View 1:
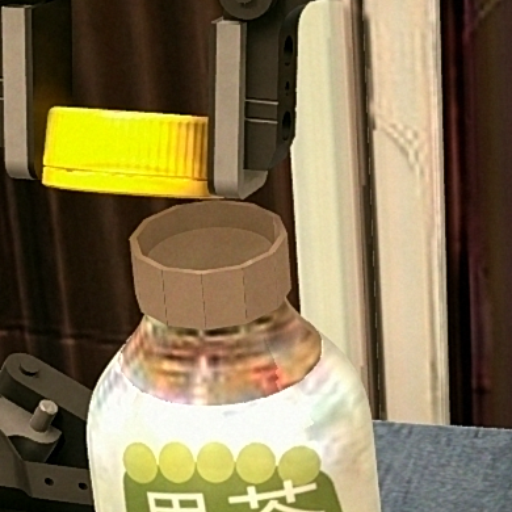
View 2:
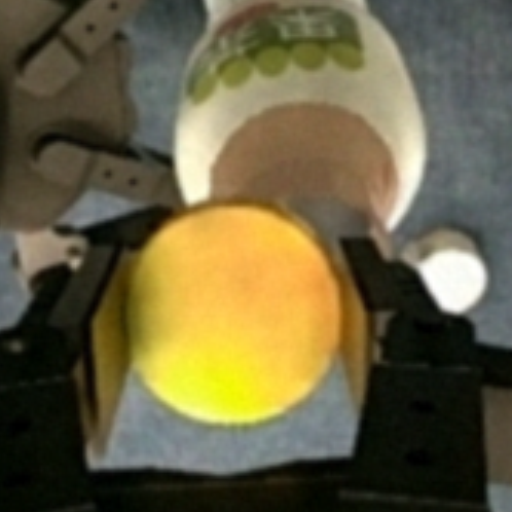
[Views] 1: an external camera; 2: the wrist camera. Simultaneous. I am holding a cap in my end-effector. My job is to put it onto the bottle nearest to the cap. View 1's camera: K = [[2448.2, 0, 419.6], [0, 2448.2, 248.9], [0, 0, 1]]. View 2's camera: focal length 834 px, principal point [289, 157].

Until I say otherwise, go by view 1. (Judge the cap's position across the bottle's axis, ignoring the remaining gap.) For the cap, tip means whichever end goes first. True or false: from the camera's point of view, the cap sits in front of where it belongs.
False
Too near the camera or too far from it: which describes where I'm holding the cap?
Too far from it.
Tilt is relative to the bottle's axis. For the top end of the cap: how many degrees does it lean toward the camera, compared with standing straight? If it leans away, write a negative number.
-24.4°
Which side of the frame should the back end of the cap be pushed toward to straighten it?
Left
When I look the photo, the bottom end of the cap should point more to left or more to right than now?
right
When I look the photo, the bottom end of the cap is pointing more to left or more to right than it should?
left
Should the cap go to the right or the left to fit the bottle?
It should go to the right.
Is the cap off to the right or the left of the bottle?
It's off to the left.
